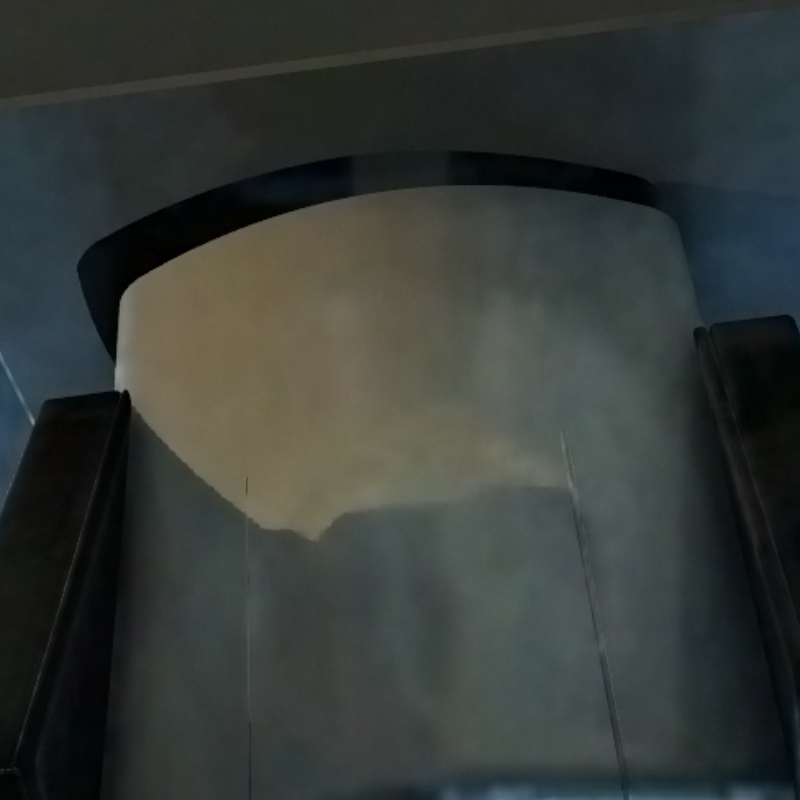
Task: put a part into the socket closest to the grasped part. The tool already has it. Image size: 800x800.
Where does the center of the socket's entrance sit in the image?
[380, 287]
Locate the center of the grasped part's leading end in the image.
[408, 316]
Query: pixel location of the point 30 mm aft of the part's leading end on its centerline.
[436, 668]
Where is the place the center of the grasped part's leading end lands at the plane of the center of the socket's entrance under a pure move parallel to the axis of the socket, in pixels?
[406, 285]
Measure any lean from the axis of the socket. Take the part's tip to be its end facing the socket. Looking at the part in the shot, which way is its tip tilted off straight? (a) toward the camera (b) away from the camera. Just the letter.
b
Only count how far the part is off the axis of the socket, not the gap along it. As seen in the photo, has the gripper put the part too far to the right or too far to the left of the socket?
It has put it too far to the right.
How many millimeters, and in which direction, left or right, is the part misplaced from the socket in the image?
2.1 mm, right
